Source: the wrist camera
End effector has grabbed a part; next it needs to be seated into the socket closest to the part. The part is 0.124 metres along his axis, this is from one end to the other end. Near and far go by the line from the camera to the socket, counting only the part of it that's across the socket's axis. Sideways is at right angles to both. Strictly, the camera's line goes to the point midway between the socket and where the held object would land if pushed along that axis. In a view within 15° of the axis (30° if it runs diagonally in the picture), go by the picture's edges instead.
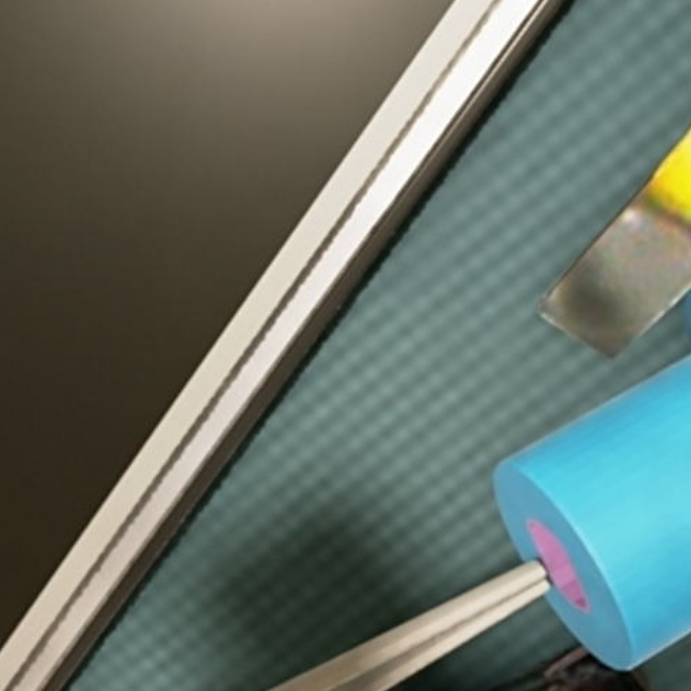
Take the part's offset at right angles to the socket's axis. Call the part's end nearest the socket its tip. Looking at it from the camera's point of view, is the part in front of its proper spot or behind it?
front

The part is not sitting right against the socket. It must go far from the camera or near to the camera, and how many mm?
Far from the camera, by 4.8 mm.
